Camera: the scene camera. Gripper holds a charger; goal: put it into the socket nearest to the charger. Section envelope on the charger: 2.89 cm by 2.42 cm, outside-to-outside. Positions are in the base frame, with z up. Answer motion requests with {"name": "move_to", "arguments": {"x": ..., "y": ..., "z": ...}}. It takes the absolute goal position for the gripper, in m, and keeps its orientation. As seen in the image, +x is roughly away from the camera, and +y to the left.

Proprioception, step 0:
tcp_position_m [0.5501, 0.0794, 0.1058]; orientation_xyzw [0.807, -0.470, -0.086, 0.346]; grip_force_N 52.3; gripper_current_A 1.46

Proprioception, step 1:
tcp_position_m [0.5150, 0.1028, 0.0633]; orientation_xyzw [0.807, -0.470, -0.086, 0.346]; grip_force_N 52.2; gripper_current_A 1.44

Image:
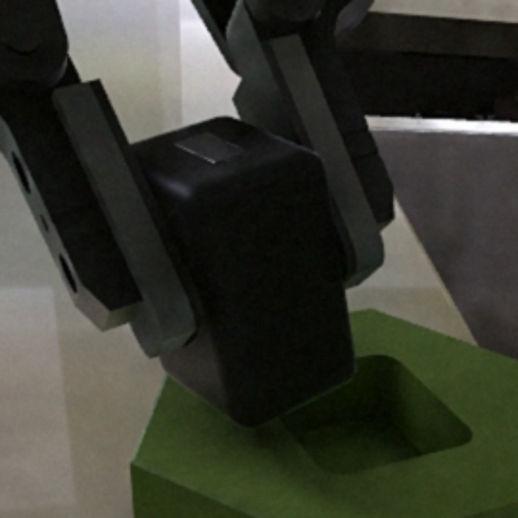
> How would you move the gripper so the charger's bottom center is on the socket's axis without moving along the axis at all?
{"name": "move_to", "arguments": {"x": 0.5175, "y": 0.0853, "z": 0.0633}}
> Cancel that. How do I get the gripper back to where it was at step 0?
{"name": "move_to", "arguments": {"x": 0.5501, "y": 0.0794, "z": 0.1058}}
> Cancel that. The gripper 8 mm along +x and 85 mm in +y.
{"name": "move_to", "arguments": {"x": 0.5230, "y": 0.1878, "z": 0.0633}}
